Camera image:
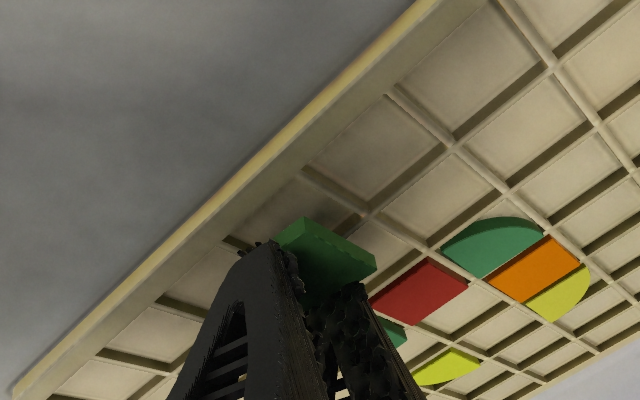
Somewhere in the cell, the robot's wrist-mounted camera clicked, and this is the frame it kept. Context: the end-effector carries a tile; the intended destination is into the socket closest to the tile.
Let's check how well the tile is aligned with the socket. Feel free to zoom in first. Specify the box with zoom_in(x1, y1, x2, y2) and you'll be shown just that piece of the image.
zoom_in(150, 70, 420, 340)
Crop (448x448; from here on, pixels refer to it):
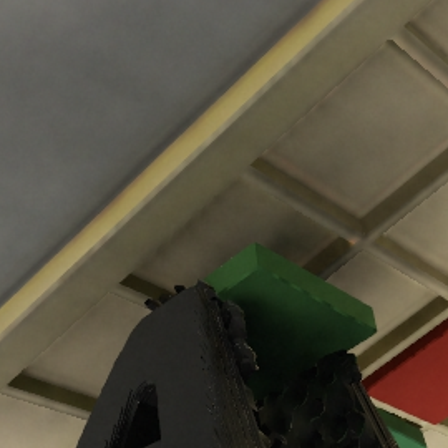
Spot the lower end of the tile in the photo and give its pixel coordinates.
[256, 317]
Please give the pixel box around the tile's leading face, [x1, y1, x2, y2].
[135, 239, 374, 381]
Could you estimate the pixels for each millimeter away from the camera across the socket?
4.1
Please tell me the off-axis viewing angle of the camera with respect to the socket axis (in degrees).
49°
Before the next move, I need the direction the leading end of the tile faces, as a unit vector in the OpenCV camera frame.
[-0.11, -0.74, 0.67]
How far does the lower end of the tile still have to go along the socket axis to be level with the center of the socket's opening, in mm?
11.5 mm
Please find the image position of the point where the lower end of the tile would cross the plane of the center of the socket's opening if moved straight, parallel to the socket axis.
[240, 262]
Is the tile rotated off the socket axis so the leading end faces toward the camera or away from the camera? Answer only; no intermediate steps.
Toward
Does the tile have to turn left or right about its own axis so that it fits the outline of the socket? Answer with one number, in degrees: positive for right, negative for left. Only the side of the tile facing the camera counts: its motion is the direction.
1
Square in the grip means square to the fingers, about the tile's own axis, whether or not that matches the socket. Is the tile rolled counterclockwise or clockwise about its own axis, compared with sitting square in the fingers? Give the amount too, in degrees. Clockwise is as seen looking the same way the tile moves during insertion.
Clockwise, 1°
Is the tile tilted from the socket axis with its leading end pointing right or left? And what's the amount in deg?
Right, 8°
